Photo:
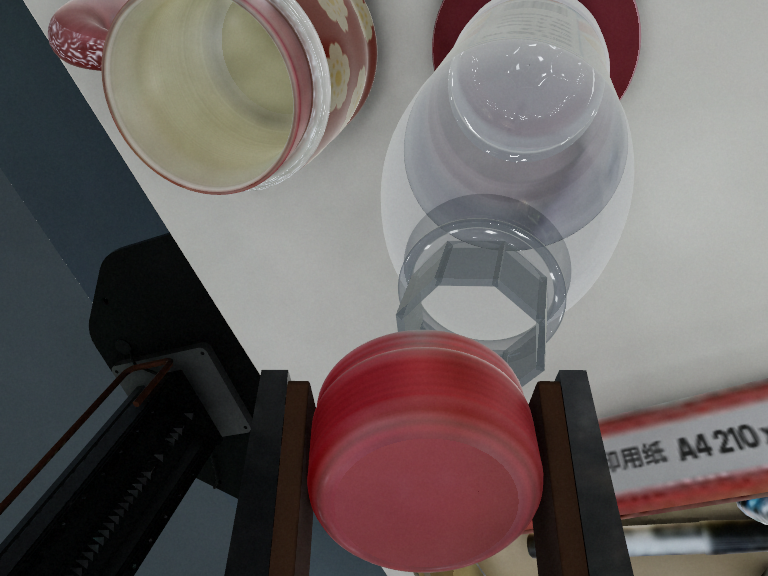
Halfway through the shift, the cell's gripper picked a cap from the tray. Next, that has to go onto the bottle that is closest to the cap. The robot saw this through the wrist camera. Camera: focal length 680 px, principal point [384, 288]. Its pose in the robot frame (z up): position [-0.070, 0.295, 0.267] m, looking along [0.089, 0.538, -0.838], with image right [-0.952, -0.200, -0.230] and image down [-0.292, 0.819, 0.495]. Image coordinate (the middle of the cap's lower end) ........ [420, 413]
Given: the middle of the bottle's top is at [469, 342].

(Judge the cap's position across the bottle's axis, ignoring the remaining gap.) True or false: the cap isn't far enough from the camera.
False

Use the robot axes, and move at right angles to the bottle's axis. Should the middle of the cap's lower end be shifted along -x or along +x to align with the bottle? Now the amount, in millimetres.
-x, 4.7 mm

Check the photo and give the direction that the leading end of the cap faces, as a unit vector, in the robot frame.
[0.22, 0.04, -0.98]

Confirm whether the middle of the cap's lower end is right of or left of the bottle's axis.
Left

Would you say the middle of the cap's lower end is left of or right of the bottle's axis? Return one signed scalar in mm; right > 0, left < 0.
-4.9

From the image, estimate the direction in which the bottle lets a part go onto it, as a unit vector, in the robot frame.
[0.00, 0.00, -1.00]

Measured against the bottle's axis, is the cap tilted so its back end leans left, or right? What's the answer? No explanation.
Right

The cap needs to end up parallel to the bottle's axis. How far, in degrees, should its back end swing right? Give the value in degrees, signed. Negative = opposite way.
-13

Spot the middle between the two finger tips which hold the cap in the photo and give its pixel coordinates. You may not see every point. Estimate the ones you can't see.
[421, 401]

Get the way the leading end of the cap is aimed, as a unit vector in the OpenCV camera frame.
[0.01, -0.51, 0.86]

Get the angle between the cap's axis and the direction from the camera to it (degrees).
41 degrees

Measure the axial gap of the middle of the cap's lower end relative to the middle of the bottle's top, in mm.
17.6 mm

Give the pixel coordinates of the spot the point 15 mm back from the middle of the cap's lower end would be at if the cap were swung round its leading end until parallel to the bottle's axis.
[399, 485]

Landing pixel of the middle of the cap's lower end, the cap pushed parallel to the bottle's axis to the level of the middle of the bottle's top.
[438, 348]
